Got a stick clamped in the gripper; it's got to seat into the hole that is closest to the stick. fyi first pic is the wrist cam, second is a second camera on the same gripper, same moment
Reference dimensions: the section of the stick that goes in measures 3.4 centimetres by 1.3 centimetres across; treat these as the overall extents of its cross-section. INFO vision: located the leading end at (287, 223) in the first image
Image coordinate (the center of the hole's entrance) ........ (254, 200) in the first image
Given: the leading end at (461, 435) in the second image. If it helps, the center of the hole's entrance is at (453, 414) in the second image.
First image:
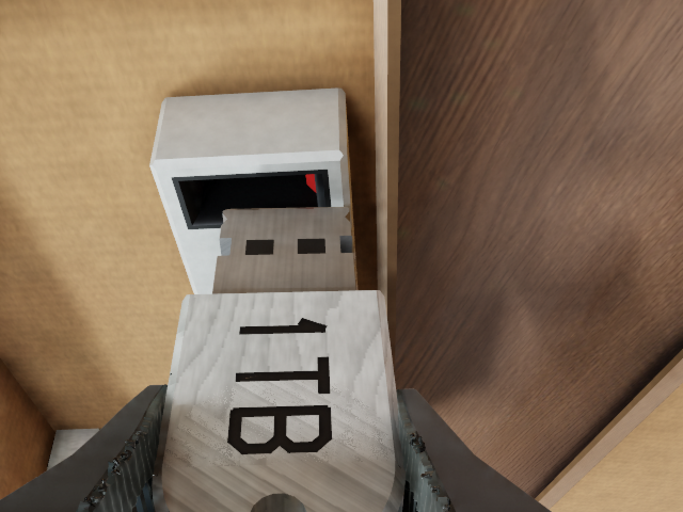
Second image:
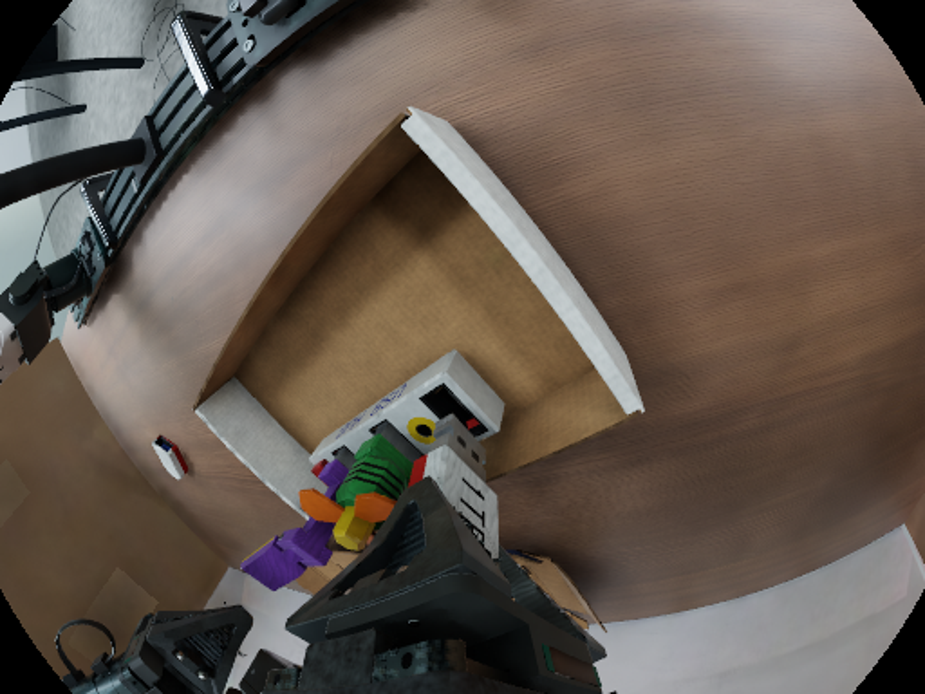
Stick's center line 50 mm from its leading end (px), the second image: (455, 495)
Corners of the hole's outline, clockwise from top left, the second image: (422, 399), (443, 386), (484, 429), (463, 440)
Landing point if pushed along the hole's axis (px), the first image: (288, 197)
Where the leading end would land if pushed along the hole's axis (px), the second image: (464, 424)
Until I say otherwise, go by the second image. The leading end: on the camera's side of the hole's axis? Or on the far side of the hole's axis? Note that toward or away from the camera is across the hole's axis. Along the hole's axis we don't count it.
Far side
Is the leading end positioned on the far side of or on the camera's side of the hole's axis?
Far side
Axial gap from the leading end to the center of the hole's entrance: 9.9 mm
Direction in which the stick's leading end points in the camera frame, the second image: [0.05, -0.40, 0.92]
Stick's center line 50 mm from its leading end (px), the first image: (284, 358)
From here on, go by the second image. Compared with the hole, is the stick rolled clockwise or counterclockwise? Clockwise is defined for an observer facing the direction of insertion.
Clockwise
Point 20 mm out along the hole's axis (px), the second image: (445, 436)
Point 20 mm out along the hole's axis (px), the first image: (250, 255)
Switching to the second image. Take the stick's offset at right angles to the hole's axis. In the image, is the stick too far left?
No
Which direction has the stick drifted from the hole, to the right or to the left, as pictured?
It has drifted to the right.
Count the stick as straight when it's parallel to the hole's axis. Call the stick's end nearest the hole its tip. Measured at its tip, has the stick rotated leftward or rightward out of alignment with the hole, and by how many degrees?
Leftward, 8°
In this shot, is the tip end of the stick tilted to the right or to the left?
It's tilted to the left.
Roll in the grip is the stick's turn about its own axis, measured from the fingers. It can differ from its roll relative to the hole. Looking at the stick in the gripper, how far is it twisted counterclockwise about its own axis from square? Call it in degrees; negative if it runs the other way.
0
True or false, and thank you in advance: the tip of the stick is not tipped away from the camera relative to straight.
False
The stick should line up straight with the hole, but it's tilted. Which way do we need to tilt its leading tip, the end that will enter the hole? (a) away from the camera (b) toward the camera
b
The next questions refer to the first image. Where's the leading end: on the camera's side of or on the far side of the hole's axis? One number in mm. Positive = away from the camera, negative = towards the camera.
-2.1
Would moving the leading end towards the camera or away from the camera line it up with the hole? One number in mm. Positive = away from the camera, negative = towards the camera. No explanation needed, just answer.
2.1
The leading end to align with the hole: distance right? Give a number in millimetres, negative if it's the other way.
-9.4
